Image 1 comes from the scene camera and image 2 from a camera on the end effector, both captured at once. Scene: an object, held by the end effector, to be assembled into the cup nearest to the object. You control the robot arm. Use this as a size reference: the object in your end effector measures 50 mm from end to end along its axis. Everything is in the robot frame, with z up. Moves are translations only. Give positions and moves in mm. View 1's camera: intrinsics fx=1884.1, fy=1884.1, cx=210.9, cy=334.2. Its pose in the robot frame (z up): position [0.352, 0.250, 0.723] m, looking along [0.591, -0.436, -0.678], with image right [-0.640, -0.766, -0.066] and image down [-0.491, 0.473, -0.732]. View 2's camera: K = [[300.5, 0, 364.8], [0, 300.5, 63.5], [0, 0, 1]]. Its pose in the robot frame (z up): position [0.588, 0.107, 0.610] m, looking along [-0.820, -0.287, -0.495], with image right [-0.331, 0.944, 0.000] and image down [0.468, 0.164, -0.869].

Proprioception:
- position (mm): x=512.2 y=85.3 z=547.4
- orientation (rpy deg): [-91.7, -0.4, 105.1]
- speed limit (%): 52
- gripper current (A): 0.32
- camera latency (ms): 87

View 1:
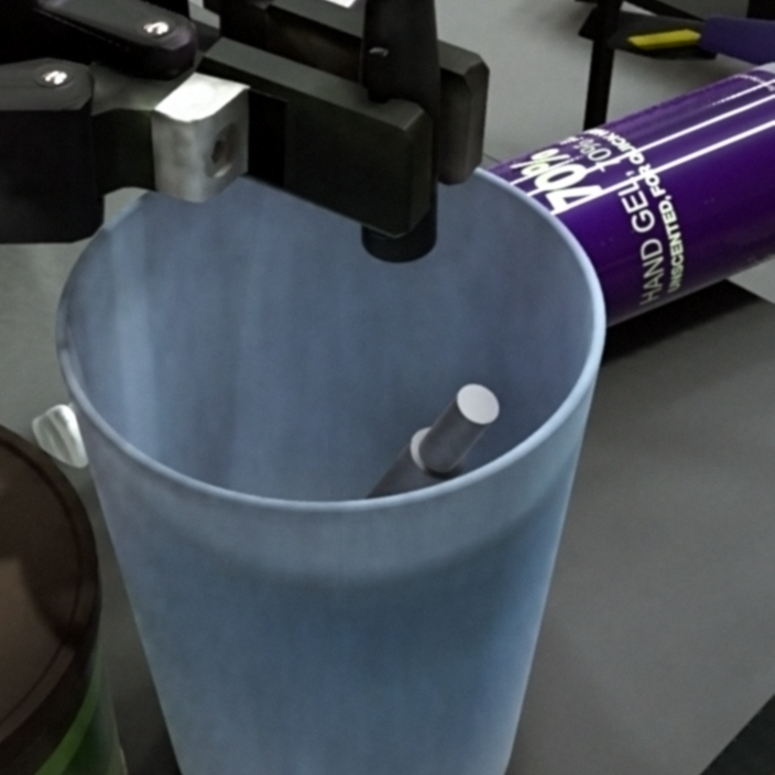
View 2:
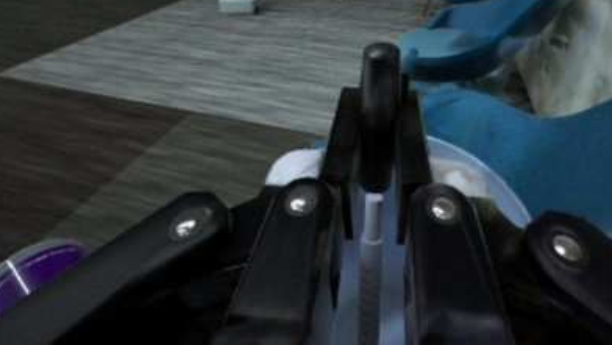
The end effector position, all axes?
x=512.2 y=85.3 z=547.4
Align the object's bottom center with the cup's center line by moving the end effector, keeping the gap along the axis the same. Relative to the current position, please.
x=5.8 y=10.9 z=0.0
